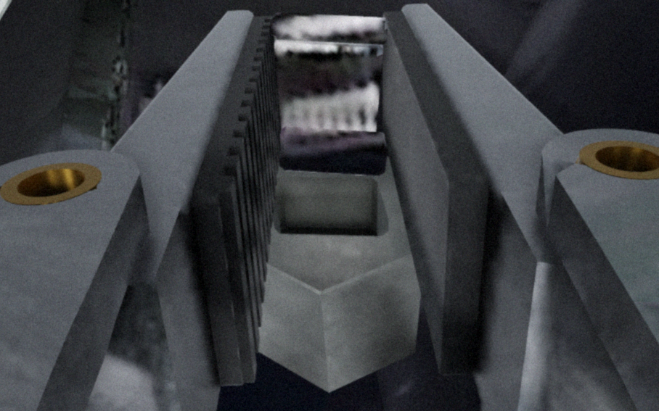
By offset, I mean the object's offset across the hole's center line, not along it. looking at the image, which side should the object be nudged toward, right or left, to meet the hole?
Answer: left
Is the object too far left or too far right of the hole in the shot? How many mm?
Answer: Right, 0.6 mm
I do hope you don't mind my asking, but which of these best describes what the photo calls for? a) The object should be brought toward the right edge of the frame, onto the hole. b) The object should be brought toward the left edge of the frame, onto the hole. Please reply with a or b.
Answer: b
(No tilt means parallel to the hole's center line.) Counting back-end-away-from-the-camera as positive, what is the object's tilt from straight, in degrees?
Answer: 2.0 degrees
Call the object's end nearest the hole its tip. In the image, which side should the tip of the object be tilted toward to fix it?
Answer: Right
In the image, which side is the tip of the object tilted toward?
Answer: Left
